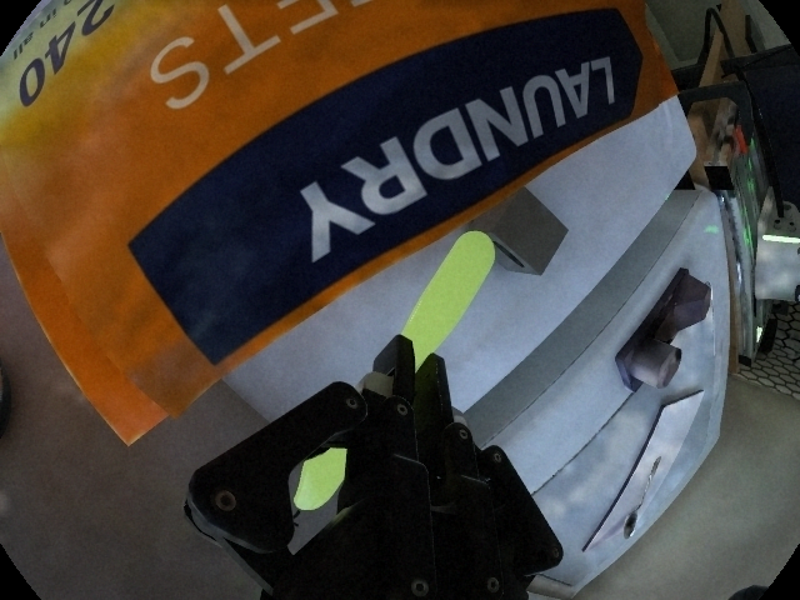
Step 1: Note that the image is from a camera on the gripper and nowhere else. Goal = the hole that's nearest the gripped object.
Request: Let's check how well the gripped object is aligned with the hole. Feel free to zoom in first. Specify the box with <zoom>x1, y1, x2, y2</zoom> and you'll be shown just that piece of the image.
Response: <zoom>340, 180, 570, 410</zoom>
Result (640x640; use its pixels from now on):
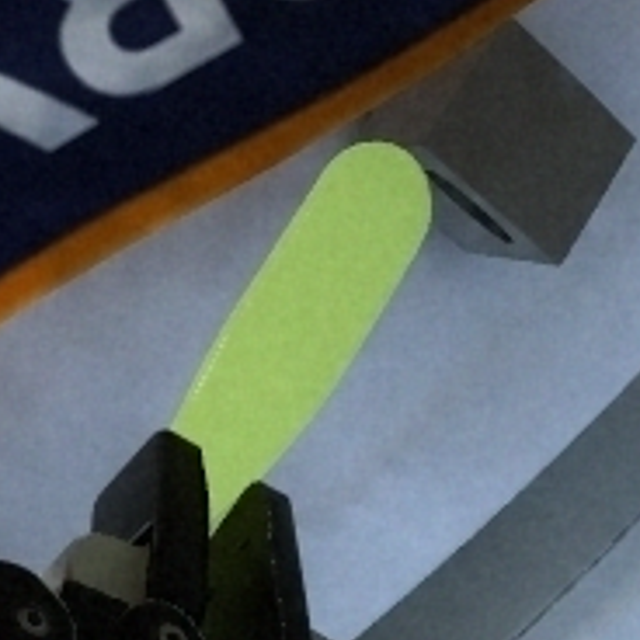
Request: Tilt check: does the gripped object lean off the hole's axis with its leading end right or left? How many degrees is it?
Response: 2° left
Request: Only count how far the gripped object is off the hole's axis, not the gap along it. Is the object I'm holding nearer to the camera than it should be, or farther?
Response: It's nearer than it should be.
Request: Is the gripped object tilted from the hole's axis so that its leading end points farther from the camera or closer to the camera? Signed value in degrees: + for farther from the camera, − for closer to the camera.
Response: 3
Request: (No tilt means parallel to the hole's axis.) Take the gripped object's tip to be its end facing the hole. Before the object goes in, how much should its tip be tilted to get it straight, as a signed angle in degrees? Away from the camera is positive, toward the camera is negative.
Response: -3°
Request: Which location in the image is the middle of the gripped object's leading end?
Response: (407, 153)
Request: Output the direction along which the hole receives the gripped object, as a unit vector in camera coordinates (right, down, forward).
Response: [0.58, -0.82, -0.04]
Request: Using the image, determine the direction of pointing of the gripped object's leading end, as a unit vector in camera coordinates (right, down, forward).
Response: [0.56, -0.83, 0.02]
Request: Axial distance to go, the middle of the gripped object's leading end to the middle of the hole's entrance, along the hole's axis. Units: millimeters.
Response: 2.4 mm
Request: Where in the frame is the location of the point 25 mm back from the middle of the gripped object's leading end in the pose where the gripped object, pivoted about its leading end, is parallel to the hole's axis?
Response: (327, 269)
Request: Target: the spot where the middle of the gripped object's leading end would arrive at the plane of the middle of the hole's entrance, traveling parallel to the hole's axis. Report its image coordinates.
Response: (414, 142)
